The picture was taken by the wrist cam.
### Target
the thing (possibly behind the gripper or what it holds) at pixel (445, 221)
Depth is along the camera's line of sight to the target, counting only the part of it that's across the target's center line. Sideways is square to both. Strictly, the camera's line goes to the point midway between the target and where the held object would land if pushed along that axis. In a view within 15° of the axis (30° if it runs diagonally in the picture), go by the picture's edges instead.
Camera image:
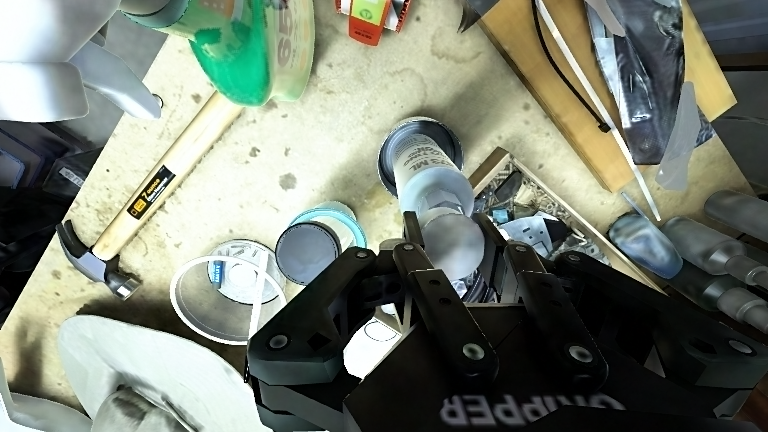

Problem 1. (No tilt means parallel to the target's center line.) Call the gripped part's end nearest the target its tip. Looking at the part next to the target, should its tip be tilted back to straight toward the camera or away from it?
Its tip should be tilted back toward the camera.

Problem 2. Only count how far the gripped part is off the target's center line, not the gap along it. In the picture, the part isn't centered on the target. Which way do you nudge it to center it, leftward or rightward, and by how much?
Rightward, 6 mm

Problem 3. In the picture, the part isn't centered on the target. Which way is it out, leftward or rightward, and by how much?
Leftward, 6 mm

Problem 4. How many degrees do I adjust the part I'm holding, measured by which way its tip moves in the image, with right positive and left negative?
7°

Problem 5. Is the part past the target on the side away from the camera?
No

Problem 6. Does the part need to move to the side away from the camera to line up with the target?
Yes
